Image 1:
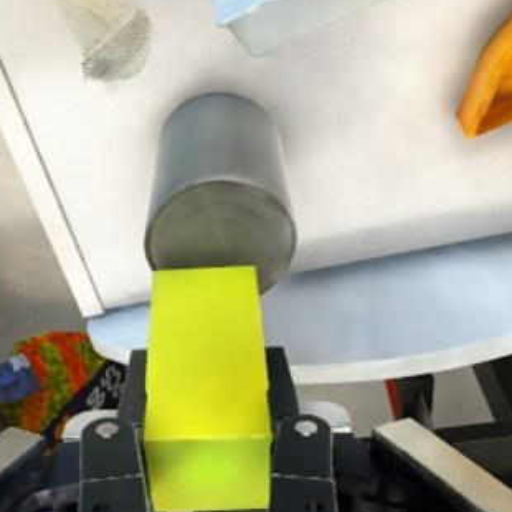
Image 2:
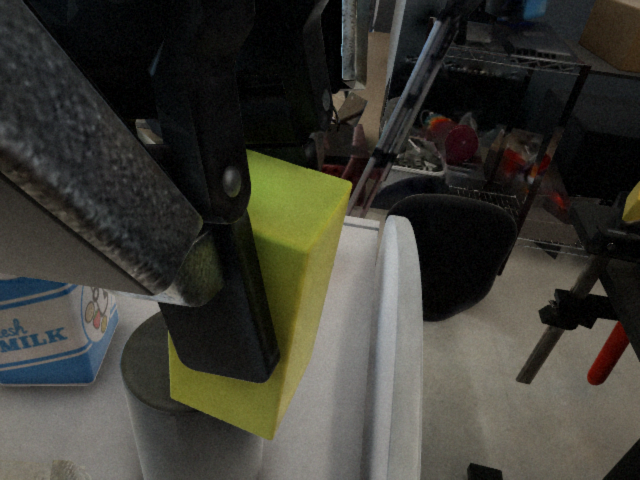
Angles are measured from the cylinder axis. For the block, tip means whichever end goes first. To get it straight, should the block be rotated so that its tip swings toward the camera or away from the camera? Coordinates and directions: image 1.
Away from the camera
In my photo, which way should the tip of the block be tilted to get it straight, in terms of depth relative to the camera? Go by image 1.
Away from the camera
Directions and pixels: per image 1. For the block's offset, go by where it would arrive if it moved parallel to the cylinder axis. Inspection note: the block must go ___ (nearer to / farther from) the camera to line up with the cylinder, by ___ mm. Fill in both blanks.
Nearer to, 19.3 mm
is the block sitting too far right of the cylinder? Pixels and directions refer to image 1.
no
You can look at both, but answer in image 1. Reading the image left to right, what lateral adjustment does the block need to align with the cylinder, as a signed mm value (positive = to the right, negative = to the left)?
+4.0 mm
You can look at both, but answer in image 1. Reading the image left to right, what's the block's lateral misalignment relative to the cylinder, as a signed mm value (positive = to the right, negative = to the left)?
-4.0 mm
